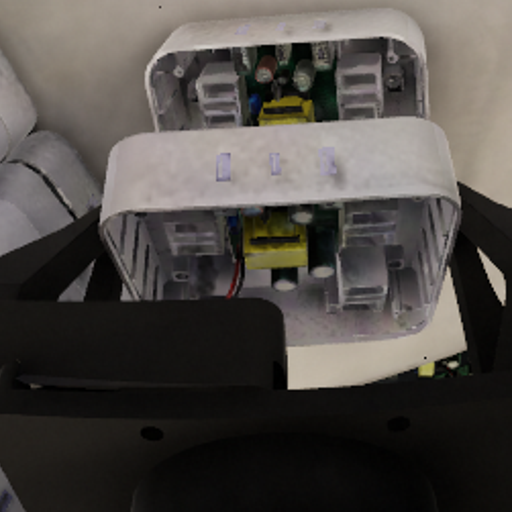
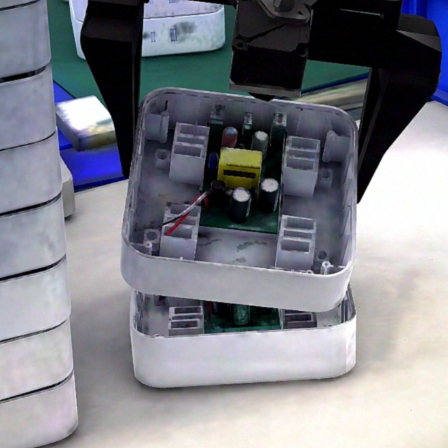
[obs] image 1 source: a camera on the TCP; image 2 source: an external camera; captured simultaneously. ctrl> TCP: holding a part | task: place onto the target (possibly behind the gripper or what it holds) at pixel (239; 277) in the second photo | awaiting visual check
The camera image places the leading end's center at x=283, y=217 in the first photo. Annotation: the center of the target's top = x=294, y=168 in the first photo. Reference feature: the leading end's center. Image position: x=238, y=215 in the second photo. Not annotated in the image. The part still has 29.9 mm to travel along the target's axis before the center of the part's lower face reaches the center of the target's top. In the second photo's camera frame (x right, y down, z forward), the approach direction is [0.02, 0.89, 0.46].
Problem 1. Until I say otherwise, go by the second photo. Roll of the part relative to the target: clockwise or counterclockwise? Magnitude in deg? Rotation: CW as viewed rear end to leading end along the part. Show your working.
Across its leading end, its midline runs from x=129, y=203 to x=347, y=227
Matched to the target, that would run from x=128, y=211 to x=347, y=219
So it's rolled about 6° clockwise
Answer: 6° clockwise
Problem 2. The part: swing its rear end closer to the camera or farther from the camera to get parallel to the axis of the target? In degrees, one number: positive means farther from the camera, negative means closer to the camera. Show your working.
If it were straight, the part would be seen about 64° from end-on
It's seen about 40° from end-on
Its rear end leans 64 - 40 = 24° closer to the camera, so its leading end points farther from the camera
Answer: 24
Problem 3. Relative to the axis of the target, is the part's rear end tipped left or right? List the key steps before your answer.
Leading end at x=238, y=215
20 mm back along its center line: x=243, y=184
If it were straight, that would be at x=237, y=172
The difference has a component of 6.0 px right
At about 2.41 px/mm, that's 6.0 / 2.41 = 2.5 mm
Its rear end leans asin(2.5 / 20) = 7° that way, so its leading end points left
Answer: Right
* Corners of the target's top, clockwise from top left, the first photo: x=135, y=49, x=425, y=28, x=435, y=272, x=188, y=275
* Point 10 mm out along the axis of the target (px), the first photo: x=290, y=183
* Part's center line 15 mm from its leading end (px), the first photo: x=285, y=260
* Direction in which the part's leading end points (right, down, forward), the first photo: [0.00, -0.74, 0.67]
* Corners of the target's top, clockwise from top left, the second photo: x=131, y=233, x=337, y=222, x=360, y=327, x=128, y=340
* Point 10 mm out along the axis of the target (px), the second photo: x=238, y=257
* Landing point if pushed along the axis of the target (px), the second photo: x=241, y=277
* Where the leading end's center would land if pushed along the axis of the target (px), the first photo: x=296, y=167
